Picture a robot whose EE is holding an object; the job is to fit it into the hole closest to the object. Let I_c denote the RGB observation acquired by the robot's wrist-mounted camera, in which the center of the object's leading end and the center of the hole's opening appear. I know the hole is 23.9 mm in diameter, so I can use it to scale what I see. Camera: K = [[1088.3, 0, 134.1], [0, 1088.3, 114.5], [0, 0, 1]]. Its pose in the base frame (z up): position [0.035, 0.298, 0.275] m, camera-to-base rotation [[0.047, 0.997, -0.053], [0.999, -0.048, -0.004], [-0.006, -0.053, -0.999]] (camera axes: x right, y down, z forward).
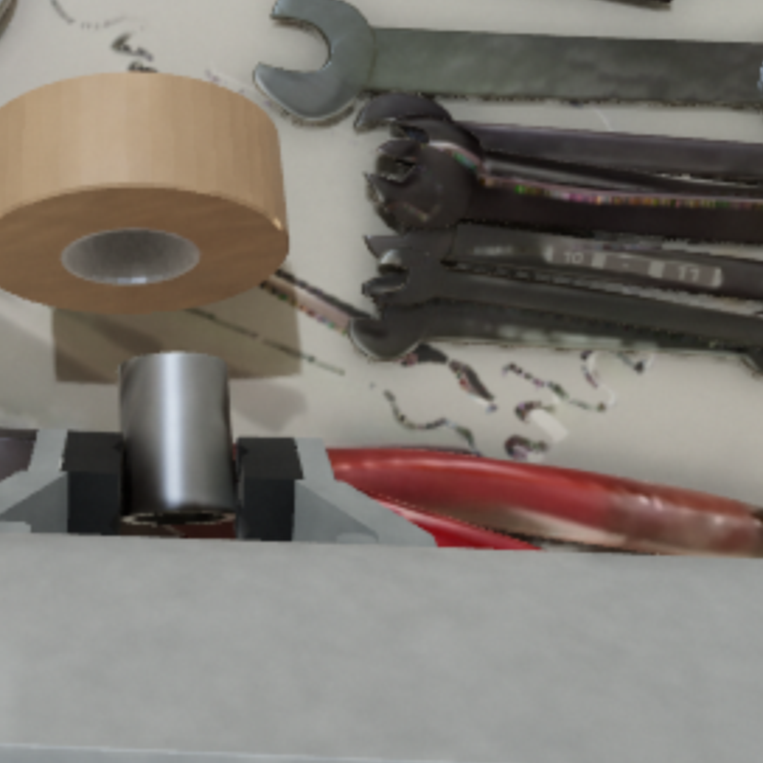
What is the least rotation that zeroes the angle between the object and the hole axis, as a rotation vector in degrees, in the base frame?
[0, -5, -1]

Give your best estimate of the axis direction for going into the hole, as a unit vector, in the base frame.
[-0.88, 0.02, -0.47]

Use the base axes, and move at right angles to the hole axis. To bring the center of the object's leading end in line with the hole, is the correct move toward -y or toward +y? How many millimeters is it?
7.0 mm -y

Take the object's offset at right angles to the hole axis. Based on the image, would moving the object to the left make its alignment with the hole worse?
No

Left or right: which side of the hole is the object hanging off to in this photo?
right

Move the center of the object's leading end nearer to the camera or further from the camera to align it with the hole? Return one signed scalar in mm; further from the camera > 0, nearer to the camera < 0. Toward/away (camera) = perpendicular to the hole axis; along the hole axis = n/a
-9.7

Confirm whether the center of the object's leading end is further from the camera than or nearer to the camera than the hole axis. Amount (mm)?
9.7 mm further

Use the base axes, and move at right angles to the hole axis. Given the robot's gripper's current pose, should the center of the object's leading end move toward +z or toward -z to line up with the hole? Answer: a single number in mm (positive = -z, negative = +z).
-8.5
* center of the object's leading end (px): [172, 364]
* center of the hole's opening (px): [130, 258]
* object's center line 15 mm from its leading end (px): [176, 449]
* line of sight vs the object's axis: 77.3°

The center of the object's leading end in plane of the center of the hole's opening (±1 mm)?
no
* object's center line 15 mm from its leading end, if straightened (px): [175, 448]
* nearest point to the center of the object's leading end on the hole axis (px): [132, 348]
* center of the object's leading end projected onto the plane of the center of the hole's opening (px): [168, 277]
